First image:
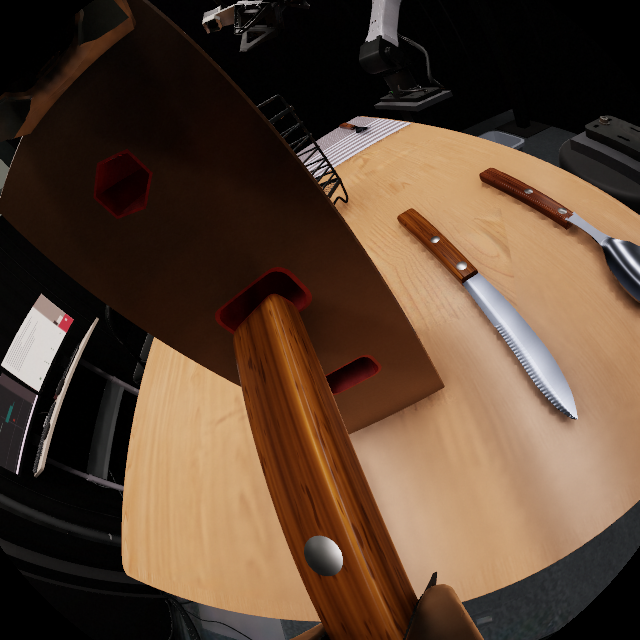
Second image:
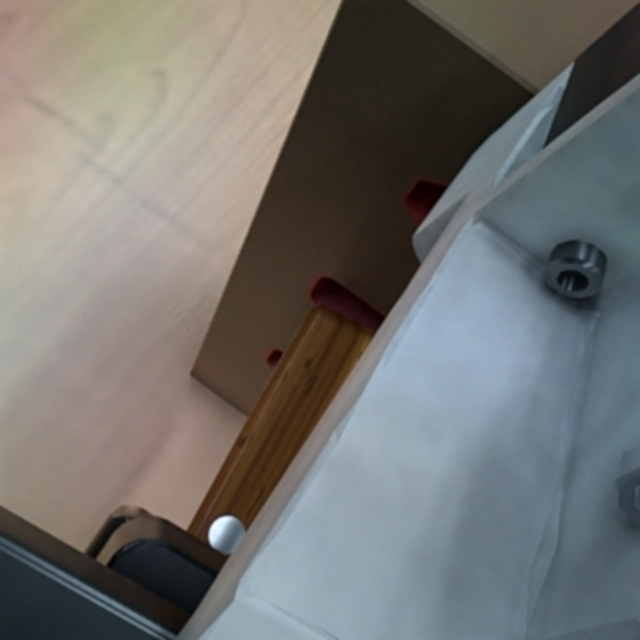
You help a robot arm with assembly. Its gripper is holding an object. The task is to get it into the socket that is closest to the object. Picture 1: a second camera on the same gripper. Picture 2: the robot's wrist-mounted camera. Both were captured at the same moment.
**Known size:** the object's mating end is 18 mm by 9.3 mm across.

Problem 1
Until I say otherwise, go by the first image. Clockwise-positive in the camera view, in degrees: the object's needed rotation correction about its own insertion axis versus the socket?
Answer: 7°

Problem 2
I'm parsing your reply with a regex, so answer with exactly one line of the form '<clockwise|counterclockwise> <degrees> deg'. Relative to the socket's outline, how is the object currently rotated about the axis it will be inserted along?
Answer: counterclockwise 7 deg

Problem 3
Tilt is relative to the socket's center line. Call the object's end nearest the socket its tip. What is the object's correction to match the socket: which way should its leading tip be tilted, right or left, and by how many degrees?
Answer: Right, 9 degrees

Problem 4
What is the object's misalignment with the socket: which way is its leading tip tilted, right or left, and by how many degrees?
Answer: Left, 9 degrees
